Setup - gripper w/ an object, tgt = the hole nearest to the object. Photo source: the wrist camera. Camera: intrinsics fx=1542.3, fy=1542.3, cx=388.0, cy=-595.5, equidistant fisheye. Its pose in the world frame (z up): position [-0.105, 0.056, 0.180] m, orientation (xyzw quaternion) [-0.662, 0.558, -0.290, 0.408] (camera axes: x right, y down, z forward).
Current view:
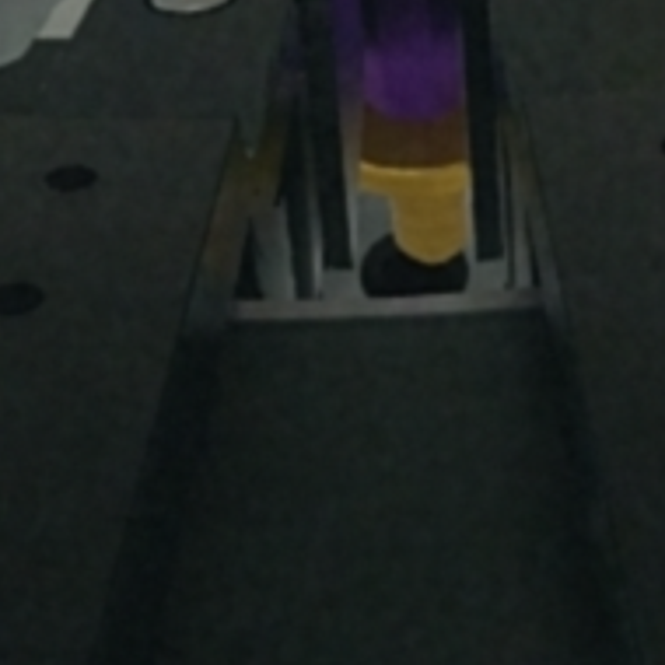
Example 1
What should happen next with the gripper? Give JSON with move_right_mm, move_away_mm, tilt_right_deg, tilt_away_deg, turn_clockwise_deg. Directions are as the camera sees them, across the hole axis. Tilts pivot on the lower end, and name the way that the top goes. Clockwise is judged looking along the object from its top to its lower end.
{"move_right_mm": -2.5, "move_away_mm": 4.7, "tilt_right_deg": -1, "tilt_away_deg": -8, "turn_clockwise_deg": 0}

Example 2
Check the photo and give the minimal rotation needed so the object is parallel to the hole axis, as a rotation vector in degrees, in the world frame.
[2, -7, 0]

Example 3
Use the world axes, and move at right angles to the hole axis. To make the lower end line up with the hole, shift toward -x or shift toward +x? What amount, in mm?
3.8 mm +x

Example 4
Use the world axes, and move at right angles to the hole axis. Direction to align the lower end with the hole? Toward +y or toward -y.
+y

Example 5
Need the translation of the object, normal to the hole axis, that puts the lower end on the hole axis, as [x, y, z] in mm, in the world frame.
[3.8, 3.8, 0.0]

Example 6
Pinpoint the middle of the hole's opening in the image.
(414, 273)

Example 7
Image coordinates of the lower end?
(434, 246)

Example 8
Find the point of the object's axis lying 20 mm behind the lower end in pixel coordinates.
(422, 130)

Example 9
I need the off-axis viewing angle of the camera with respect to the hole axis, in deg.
28

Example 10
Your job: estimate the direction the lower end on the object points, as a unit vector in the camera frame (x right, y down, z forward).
[0.07, 0.92, 0.38]

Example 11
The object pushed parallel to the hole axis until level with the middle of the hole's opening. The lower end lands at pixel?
(440, 305)

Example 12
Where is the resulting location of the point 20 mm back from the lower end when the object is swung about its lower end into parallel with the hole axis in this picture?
(423, 150)
